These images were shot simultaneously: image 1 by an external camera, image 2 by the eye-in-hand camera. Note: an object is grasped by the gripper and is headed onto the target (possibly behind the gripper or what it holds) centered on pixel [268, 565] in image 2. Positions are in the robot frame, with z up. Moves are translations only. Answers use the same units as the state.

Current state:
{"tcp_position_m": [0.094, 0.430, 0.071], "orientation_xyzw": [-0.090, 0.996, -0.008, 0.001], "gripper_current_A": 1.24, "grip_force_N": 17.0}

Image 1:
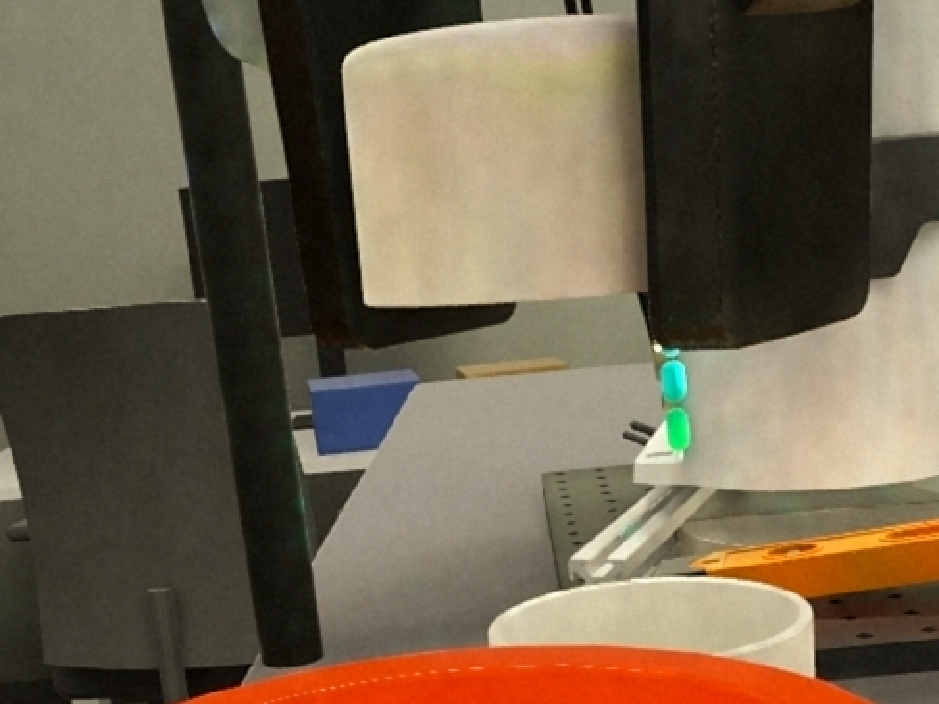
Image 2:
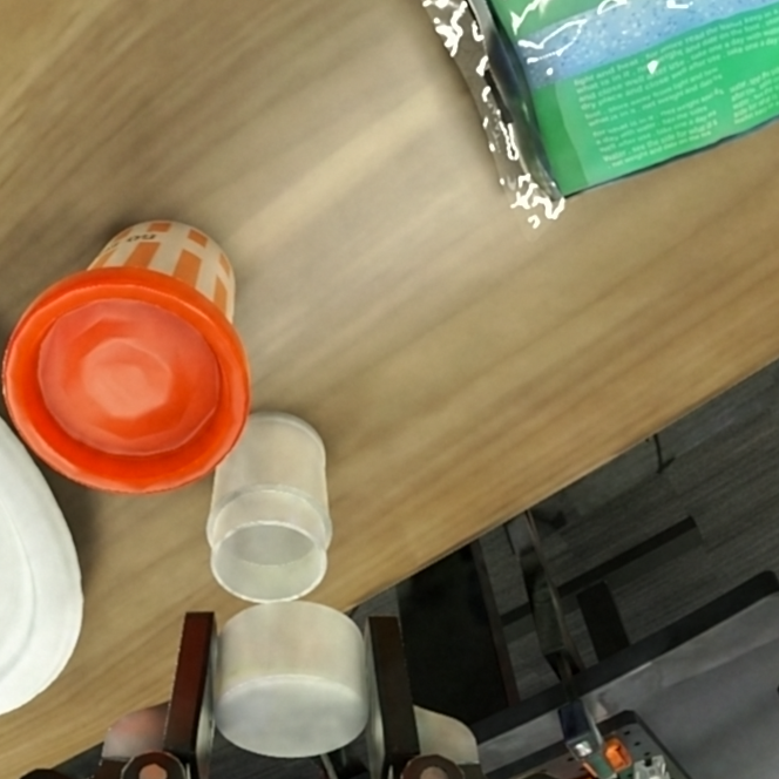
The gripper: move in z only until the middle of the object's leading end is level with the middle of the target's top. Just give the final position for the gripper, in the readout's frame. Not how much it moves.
[0.094, 0.430, 0.042]

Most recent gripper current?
1.24 A

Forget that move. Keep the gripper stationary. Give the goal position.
[0.094, 0.430, 0.071]
